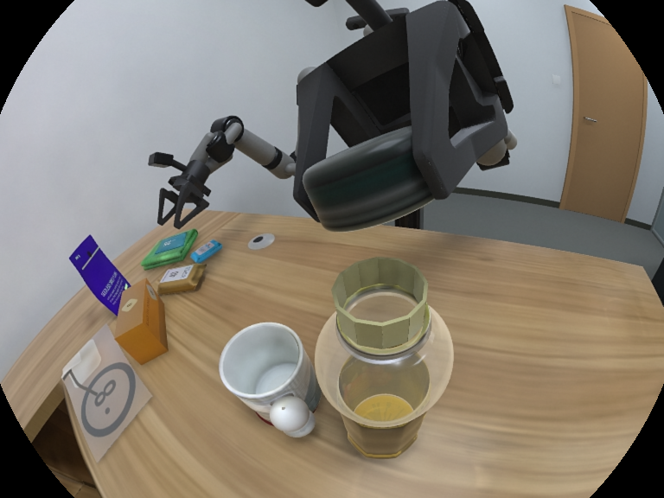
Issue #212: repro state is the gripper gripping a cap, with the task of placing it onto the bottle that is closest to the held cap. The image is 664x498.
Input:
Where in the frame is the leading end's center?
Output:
(384, 198)
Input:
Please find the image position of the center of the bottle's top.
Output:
(379, 286)
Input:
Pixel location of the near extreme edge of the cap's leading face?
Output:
(384, 224)
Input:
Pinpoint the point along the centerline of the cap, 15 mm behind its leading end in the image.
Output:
(365, 154)
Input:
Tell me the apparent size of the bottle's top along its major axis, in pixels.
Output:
96 px
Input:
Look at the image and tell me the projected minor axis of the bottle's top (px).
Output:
68 px
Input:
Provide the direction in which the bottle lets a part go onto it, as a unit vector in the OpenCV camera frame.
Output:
[0.17, 0.81, 0.56]
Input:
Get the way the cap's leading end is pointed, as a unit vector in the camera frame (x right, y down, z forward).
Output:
[0.41, 0.84, 0.36]
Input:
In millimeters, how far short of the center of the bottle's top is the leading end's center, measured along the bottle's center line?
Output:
31.6 mm
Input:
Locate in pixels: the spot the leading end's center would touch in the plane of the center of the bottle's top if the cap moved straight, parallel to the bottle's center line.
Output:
(388, 275)
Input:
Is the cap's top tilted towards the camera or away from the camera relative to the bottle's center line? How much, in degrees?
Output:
away, 9°
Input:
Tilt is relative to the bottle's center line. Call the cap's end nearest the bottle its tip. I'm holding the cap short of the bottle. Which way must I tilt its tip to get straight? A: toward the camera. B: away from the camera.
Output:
B
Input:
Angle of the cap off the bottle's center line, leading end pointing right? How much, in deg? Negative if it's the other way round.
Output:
16
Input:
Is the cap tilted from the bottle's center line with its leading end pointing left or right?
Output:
right
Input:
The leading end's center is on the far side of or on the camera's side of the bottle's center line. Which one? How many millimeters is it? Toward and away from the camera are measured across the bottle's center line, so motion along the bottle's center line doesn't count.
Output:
far side, 5.7 mm
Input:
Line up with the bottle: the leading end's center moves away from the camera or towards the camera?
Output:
towards
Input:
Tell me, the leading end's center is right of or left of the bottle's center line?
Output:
right
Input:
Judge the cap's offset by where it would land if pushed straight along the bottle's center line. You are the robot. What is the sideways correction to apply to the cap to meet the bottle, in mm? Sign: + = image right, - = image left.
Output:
-3.4 mm
